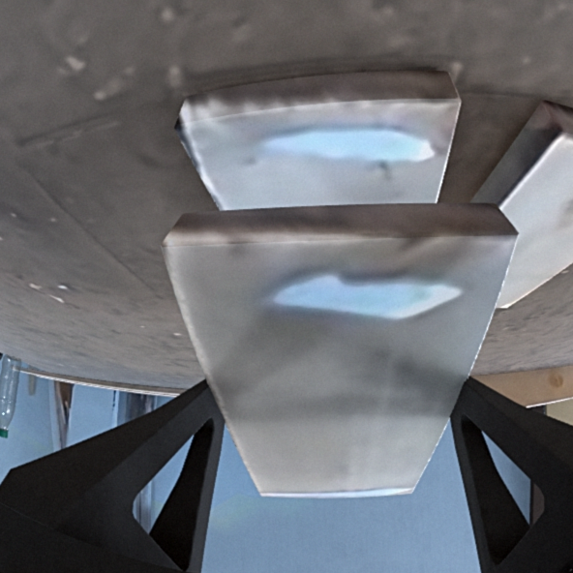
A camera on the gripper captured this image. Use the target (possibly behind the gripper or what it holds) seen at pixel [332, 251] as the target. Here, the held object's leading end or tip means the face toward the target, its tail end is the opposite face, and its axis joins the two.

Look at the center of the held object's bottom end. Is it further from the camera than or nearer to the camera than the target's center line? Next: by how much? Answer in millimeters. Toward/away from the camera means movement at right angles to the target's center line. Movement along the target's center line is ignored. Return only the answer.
2.4 mm nearer
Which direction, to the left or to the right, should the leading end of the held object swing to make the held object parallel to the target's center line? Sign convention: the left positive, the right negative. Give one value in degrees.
0
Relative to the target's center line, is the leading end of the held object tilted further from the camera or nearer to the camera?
Further
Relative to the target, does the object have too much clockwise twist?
Yes.
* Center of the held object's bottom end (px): (335, 396)
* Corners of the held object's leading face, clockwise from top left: (174, 204), (496, 204), (408, 470), (262, 471)
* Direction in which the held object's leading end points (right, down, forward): [-0.02, -0.56, 0.83]
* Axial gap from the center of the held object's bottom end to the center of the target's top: 60.4 mm
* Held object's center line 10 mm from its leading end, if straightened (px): (336, 423)
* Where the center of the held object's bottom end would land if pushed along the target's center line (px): (333, 249)
